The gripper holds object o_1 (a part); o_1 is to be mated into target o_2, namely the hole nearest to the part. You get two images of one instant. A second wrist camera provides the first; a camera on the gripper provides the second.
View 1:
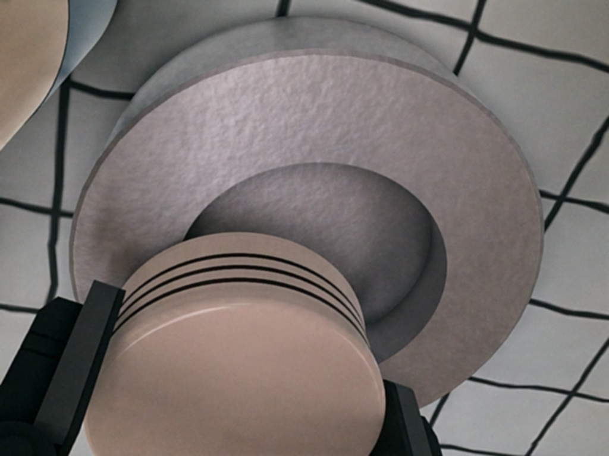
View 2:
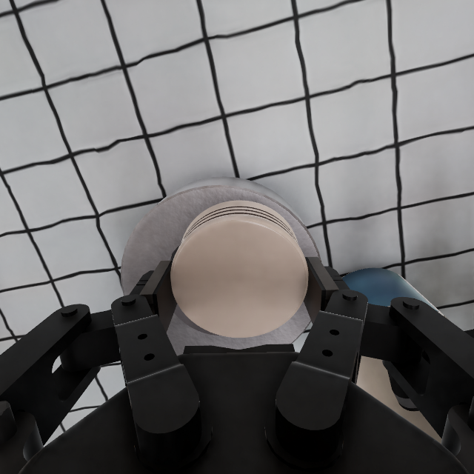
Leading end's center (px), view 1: x=238, y=343
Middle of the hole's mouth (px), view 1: x=312, y=285
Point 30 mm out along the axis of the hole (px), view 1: x=325, y=375
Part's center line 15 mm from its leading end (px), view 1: x=238, y=385
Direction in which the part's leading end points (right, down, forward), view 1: [-0.09, -0.47, 0.88]
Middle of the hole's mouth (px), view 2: x=221, y=286
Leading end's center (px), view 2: x=239, y=257
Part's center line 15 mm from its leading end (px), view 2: x=239, y=271
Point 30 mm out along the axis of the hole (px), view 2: x=217, y=316
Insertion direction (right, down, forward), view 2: [0.02, -0.33, 0.94]
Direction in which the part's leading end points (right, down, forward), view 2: [0.01, -0.39, 0.92]
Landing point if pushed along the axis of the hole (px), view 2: x=239, y=253
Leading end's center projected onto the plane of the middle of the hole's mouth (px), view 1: x=239, y=328
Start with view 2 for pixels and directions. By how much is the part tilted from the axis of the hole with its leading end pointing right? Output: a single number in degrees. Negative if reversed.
-1.1
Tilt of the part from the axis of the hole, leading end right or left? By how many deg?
1.1° left
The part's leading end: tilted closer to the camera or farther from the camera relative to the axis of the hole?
Closer
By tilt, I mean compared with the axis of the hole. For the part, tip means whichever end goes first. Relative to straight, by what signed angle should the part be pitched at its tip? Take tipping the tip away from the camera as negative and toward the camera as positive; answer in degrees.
-3.5°
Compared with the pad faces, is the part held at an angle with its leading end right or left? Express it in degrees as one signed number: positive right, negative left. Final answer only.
0.3
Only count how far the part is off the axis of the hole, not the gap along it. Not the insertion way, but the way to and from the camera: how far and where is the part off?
21 mm too close to the camera
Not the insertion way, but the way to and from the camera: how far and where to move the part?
21 mm farther from the camera
